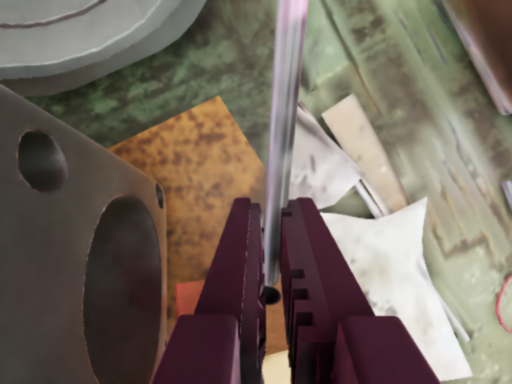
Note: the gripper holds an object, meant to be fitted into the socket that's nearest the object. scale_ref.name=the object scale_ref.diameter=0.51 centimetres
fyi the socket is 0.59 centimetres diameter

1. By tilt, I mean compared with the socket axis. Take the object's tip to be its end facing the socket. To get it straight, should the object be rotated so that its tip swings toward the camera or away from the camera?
Toward the camera
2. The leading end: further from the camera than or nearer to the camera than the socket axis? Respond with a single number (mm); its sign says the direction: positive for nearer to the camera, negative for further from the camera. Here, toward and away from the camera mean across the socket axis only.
-0.5
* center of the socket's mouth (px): (268, 295)
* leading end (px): (270, 280)
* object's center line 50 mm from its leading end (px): (287, 66)
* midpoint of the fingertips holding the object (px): (272, 228)
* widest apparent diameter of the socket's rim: 23 px
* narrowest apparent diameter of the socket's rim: 16 px
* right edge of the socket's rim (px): (279, 296)
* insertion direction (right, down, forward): [-0.04, 0.92, 0.38]
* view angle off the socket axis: 47.5 degrees
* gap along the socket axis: 4.5 mm
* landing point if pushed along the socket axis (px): (269, 294)
